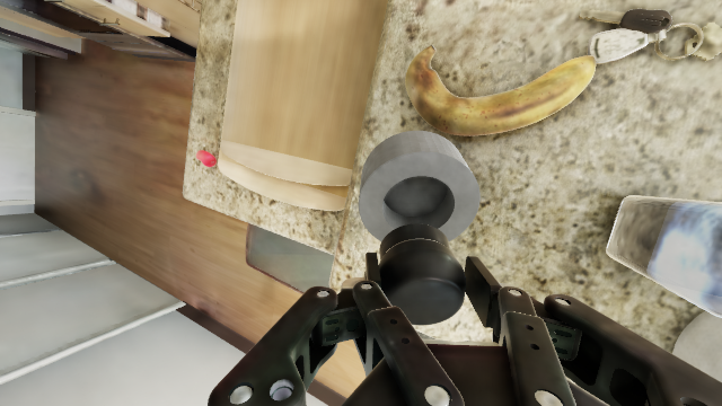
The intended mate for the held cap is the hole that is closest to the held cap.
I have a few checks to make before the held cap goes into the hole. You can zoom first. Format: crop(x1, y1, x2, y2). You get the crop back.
crop(310, 130, 510, 330)
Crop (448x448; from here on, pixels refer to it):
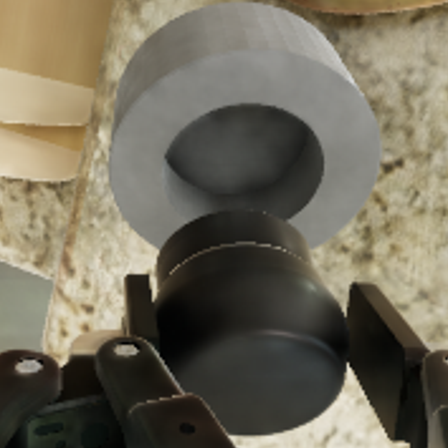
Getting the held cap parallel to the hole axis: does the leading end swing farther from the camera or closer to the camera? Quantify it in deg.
1° closer
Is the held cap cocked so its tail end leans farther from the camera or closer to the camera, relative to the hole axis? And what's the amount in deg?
1° closer
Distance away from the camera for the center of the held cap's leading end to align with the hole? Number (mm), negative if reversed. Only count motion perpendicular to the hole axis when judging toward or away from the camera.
-5.3
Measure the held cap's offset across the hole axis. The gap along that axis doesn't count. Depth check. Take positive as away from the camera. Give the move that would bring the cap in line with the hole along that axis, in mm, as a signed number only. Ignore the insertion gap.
-5.3
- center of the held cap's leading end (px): (232, 270)
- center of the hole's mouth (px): (241, 173)
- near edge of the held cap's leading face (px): (220, 210)
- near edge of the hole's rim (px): (229, 105)
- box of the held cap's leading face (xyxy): [155, 209, 312, 323]
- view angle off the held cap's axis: 44°
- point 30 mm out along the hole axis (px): (253, 228)
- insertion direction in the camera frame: [0.05, -0.56, 0.82]
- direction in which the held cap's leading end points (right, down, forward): [0.04, -0.55, 0.84]
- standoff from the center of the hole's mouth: 41.4 mm
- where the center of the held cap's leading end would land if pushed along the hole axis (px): (220, 189)
